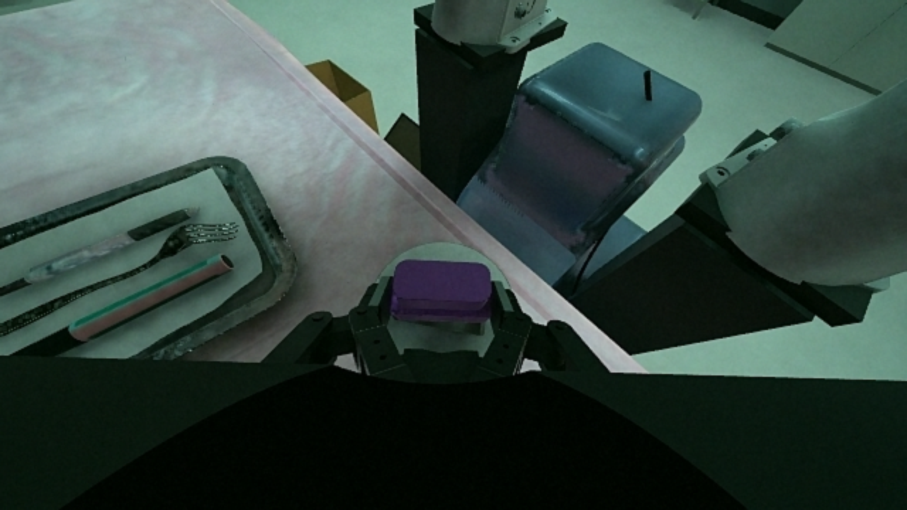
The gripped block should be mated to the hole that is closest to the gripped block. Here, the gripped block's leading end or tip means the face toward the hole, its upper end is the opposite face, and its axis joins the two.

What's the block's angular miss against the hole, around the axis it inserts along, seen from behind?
8 degrees counterclockwise
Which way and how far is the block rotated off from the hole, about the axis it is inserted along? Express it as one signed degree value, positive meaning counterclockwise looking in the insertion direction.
+8°
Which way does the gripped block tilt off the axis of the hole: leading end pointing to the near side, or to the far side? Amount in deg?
far side, 2°
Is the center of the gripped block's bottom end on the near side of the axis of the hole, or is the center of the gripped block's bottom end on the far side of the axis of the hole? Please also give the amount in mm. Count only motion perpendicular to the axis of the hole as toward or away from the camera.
far side, 2 mm
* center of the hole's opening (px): (443, 305)
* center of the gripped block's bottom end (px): (441, 298)
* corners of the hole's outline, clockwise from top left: (405, 277), (488, 292), (484, 336), (393, 319)
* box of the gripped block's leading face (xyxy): [393, 276, 486, 323]
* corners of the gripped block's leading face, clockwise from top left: (398, 276), (485, 279), (486, 323), (393, 319)
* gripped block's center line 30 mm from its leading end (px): (442, 284)
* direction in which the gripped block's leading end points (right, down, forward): [-0.07, 0.43, 0.90]
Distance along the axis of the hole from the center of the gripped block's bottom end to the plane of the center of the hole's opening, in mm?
Unclear from this far: probably 0 to 20 mm. A closer look would help.
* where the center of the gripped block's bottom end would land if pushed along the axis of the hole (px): (440, 303)
